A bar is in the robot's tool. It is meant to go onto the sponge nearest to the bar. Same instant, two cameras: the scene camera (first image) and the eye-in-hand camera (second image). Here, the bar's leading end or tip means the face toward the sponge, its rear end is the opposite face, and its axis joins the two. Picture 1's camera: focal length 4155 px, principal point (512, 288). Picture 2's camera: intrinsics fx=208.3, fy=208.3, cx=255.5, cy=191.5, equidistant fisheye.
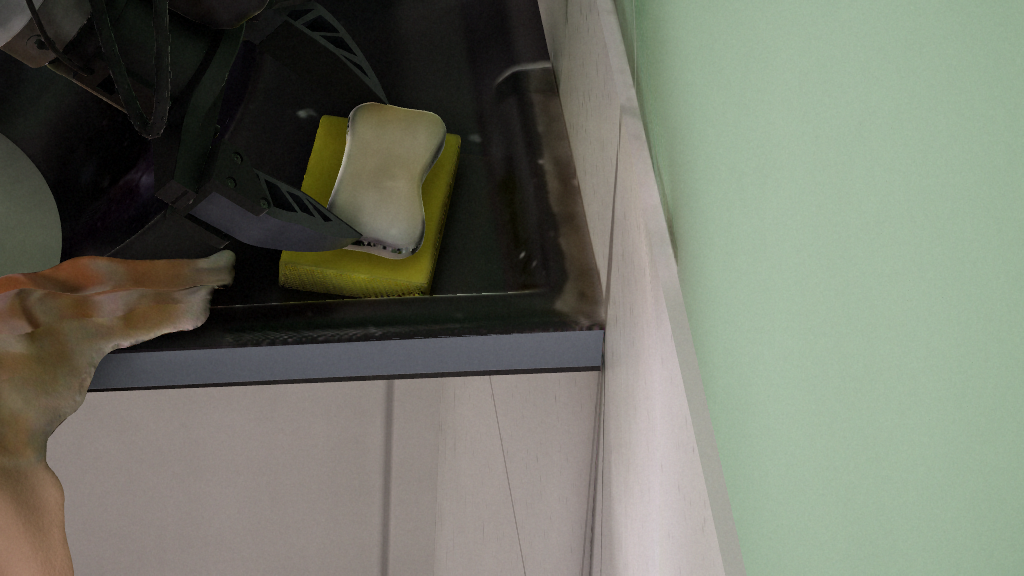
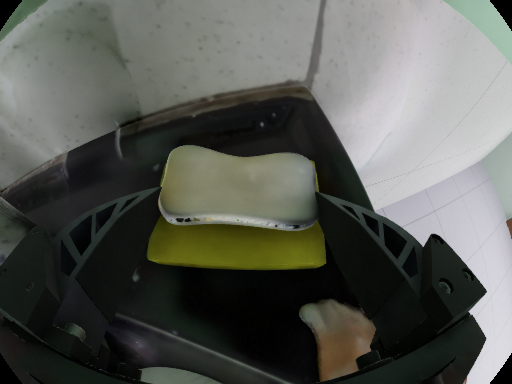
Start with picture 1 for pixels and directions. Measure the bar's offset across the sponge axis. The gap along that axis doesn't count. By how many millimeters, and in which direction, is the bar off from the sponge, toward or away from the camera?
5.2 mm toward the camera
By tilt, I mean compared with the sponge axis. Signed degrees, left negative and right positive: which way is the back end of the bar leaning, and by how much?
+3.4°
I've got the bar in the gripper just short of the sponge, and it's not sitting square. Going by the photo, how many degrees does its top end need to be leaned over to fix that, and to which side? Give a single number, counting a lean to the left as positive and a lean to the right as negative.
3.4°
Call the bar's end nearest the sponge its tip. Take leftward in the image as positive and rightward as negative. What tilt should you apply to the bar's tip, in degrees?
-3.4°
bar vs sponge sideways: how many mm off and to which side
5.0 mm, right
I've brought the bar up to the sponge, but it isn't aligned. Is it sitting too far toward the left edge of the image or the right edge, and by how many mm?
The right edge, 5.0 mm
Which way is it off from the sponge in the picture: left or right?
Right
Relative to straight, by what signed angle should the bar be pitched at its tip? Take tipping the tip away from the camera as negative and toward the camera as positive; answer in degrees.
+6.3°
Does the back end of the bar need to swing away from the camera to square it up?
Yes
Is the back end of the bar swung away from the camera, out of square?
No
